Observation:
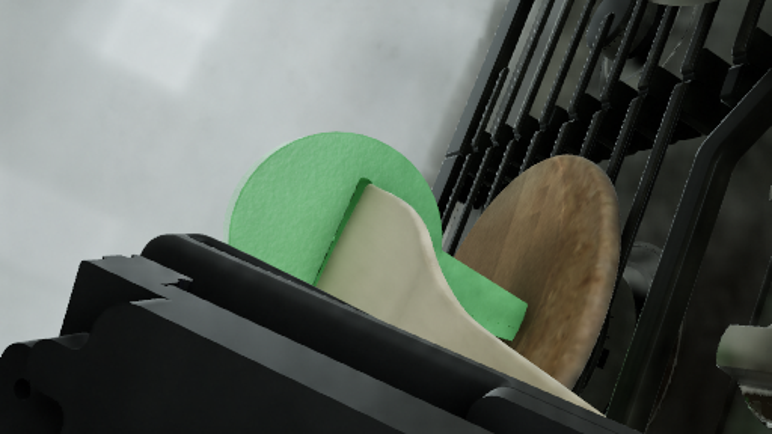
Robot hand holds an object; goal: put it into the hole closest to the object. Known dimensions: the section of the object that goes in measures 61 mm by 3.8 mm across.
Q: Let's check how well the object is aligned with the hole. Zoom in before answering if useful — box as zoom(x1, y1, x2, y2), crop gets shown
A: zoom(250, 130, 490, 370)
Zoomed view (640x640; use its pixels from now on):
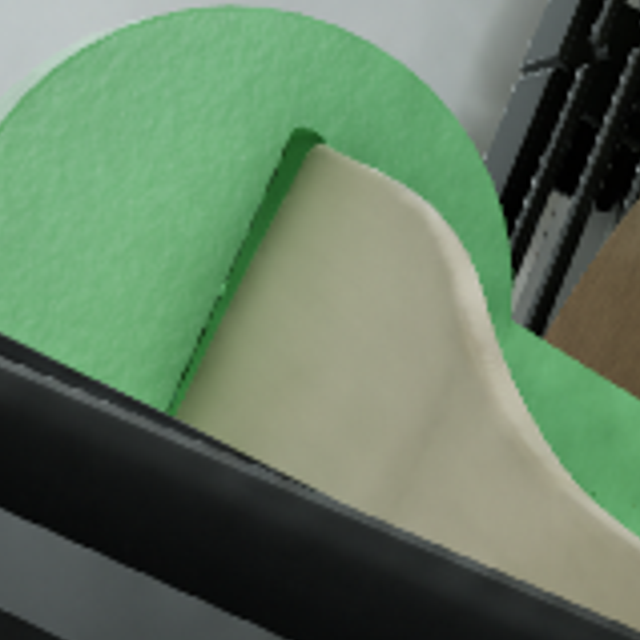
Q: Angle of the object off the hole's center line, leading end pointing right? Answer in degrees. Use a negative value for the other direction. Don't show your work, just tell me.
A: -2.6
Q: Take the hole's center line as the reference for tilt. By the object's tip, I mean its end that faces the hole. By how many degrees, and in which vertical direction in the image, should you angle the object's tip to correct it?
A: 9.2° down
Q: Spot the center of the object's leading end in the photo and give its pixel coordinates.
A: (239, 297)
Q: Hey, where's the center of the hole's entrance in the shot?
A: (237, 296)
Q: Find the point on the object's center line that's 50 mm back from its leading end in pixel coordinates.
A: (325, 374)
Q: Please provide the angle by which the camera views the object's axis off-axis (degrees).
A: 20.4°
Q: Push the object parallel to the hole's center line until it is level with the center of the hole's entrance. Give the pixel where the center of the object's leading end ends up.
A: (234, 295)
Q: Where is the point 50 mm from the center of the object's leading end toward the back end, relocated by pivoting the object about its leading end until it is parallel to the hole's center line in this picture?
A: (311, 322)
